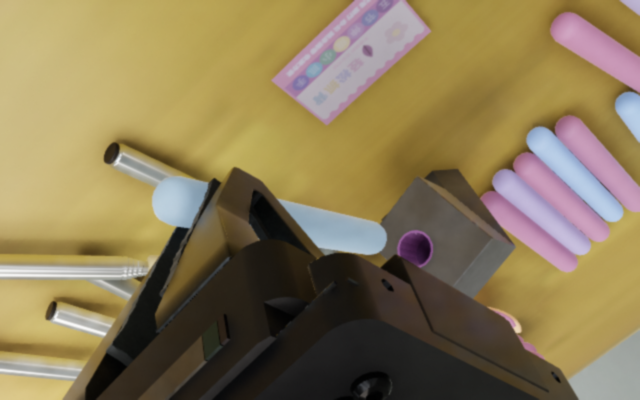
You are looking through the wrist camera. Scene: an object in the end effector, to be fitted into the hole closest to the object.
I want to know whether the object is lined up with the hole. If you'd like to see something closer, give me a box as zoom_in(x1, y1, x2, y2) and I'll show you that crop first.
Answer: zoom_in(260, 140, 440, 320)
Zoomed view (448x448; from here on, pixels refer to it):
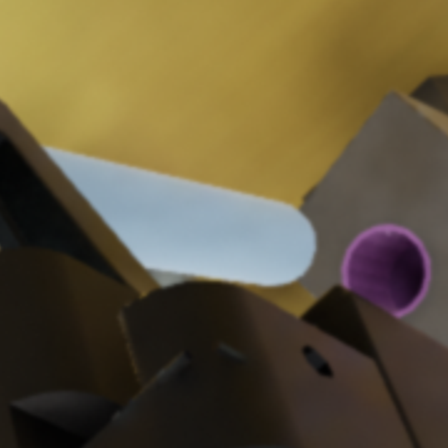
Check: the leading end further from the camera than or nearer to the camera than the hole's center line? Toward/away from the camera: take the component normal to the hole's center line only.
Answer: Further
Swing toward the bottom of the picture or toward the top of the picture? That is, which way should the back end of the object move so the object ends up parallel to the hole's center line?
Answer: Up
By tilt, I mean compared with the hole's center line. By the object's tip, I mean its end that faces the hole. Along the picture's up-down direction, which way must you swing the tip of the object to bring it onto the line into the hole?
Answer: Downward
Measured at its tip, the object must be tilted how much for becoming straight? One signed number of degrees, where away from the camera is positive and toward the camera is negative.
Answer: +3°
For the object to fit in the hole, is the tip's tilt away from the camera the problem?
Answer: No
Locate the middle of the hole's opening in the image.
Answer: [385, 271]
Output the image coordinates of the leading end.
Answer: [284, 245]
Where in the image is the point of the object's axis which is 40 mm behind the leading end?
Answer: [135, 217]
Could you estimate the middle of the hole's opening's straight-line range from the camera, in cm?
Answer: 29.5 cm
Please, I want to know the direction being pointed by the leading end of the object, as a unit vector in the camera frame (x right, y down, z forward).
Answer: [0.56, 0.14, 0.82]
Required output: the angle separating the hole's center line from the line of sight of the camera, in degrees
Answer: 23°
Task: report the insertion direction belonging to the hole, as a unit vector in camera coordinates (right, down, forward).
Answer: [0.50, 0.16, 0.85]
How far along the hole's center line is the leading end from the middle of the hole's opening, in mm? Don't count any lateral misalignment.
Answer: 34 mm
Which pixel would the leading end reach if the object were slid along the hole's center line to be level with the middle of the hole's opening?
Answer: [372, 268]
